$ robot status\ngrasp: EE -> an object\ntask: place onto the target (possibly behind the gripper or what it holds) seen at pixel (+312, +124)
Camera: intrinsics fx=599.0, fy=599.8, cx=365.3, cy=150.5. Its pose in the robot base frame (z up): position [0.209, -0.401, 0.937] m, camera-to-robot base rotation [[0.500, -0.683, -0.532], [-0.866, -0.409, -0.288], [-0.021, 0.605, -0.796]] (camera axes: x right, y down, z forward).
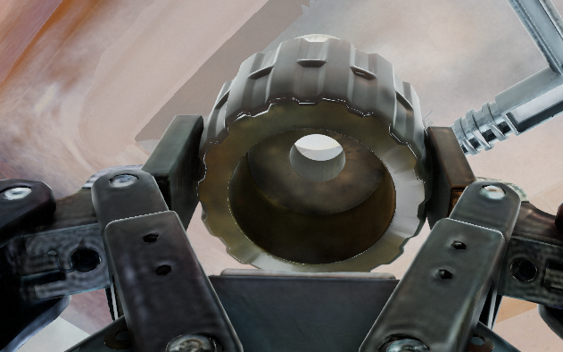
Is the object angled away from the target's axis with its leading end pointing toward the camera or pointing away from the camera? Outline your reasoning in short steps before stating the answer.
Leading end at [320, 136]
30 mm back along its center line: [312, 197]
If it were straight, that would be at [310, 207]
The difference has a component of 9.5 px toward the camera
At about 3.0 px/mm, that's 9.5 / 3.0 = 3.2 mm
Its tail end leans asin(3.2 / 30) = 6° that way, so its leading end points away from the camera
Answer: away
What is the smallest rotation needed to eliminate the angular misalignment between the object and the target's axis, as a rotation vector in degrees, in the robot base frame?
[2, -6, 0]
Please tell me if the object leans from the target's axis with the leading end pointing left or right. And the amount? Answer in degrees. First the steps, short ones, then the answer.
Leading end at [320, 136]
30 mm back along its center line: [312, 197]
If it were straight, that would be at [310, 207]
The difference has a component of 0.9 px right
At about 4.06 px/mm, that's 0.9 / 4.06 = 0.2 mm
Its tail end leans asin(0.2 / 30) = 0° that way
Answer: 0°
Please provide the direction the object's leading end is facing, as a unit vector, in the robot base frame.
[-0.10, -0.03, -0.99]
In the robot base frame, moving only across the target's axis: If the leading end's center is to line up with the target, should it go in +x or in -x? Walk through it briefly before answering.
Move right ≈ -2.6 mm, along [0.35, -0.94, 0.00]
Move away from the camera ≈ 0.2 mm, along [-0.94, -0.35, 0.00]
x: -2.6 × 0.35 + 0.2 × -0.94 = -1.1 mm
Answer: -x
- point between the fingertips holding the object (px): [315, 149]
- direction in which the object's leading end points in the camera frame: [0.00, -0.52, 0.85]
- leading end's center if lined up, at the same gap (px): [311, 135]
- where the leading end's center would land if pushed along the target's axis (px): [321, 125]
